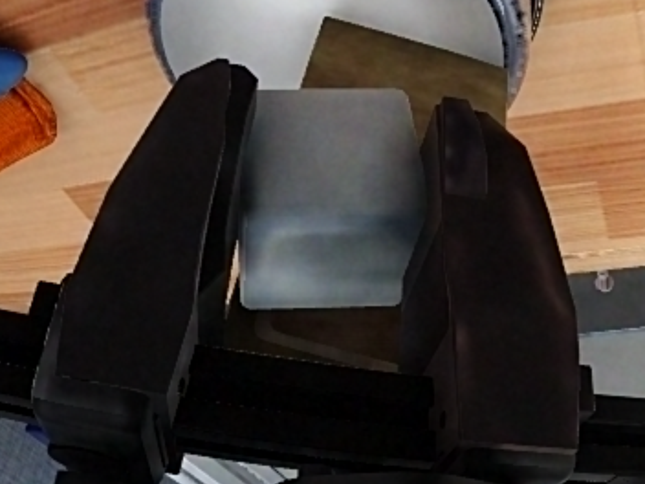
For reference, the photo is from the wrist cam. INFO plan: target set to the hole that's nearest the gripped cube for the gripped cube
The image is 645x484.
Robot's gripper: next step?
Swing the gripped cube's rear end 5° right, pivoting on its leading end. Roll it 17° clockwise, as seen from its rear end. Shift the gripped cube 10 mm right. Then push it straight in.

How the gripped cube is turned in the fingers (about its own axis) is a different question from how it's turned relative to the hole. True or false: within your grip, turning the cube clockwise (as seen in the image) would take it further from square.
False

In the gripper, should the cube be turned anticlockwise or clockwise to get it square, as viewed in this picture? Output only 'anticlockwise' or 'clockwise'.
clockwise

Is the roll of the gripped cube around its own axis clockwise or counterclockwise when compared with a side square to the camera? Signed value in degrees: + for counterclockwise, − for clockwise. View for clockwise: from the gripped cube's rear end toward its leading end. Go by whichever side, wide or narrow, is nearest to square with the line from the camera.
+13

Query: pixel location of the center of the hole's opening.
(369, 281)

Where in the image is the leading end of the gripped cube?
(314, 247)

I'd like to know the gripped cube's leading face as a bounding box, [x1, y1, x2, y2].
[235, 188, 401, 313]

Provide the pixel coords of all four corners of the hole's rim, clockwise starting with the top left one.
(303, 195), (459, 240), (442, 376), (266, 328)

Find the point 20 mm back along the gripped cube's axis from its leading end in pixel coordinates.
(327, 167)

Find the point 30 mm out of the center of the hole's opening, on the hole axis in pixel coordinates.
(423, 165)

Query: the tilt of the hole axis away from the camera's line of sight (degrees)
34°

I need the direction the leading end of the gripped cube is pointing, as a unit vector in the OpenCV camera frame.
[-0.13, 0.60, 0.79]

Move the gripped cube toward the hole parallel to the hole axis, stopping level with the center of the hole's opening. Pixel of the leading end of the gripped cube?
(312, 254)

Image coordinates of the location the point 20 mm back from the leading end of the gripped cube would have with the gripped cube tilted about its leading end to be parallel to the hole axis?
(340, 168)
